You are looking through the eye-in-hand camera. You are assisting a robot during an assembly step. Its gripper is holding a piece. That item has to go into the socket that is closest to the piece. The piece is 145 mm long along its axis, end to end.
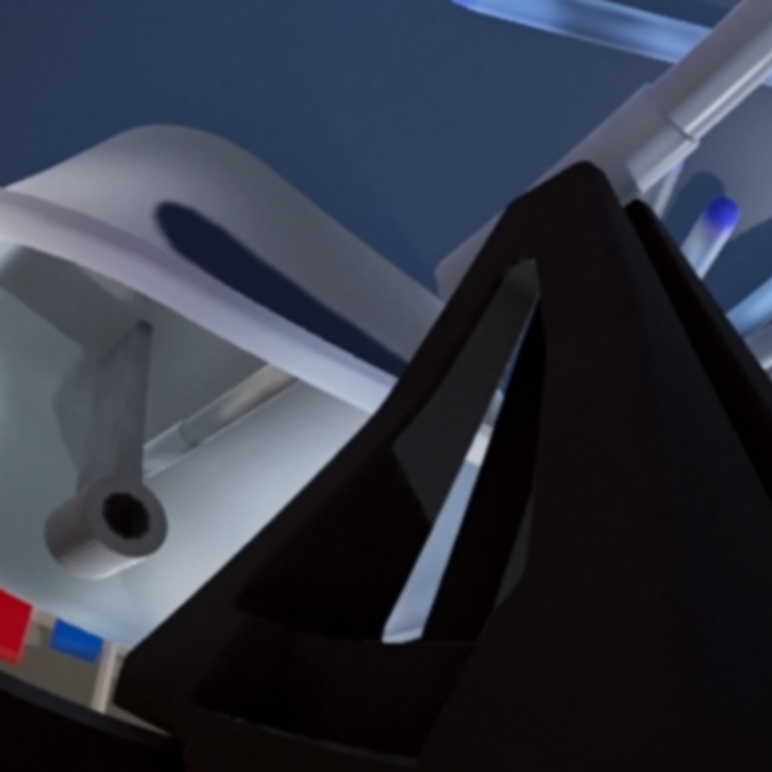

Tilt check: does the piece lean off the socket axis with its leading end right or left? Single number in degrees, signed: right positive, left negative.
0
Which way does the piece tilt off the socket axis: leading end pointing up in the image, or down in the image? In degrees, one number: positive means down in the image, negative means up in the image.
0
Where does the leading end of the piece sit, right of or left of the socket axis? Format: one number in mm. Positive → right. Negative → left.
-2.0
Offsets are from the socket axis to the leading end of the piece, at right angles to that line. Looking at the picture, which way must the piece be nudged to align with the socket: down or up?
Up
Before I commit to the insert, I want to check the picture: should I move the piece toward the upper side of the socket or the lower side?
Move it toward the upper side in the picture.
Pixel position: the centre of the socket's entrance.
(126, 515)
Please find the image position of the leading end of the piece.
(455, 294)
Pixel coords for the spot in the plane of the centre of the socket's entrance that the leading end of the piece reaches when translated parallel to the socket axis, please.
(113, 524)
